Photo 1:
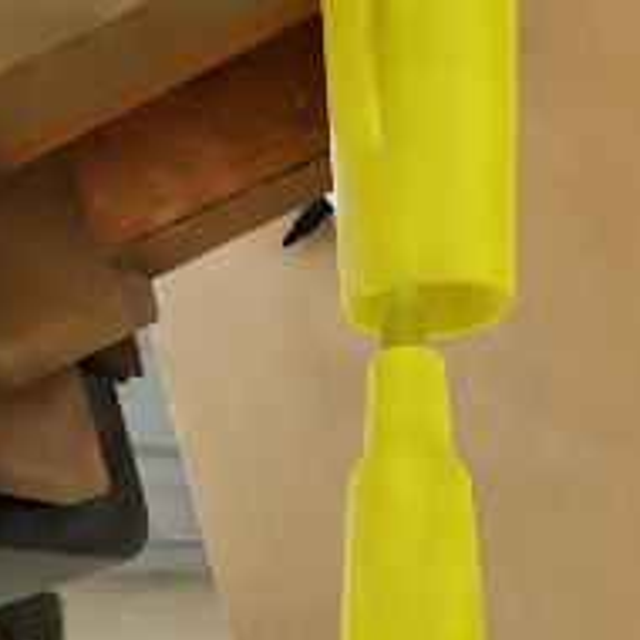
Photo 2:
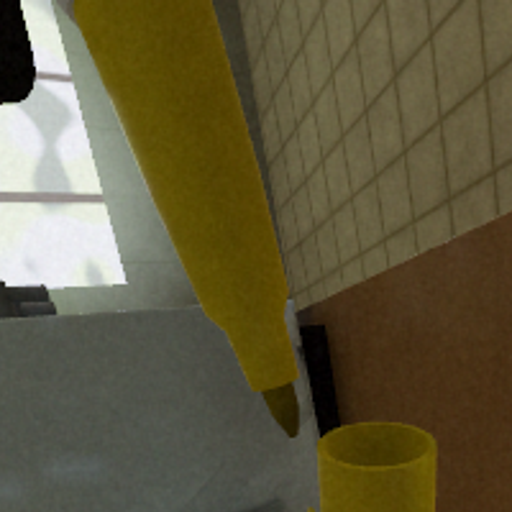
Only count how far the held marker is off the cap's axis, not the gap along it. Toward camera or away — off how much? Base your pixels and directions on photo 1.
9.0 mm toward the camera.
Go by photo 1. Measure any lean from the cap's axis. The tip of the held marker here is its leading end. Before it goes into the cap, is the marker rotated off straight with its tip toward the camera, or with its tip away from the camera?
It's rotated with its tip away from the camera.
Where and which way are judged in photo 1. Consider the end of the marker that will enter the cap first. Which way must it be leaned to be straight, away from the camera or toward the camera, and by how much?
Toward the camera, 14°
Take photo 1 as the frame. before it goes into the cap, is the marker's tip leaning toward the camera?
no
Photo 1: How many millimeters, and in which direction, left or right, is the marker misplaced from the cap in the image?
1.6 mm, left
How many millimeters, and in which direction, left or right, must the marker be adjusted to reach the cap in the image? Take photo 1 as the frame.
1.6 mm, right
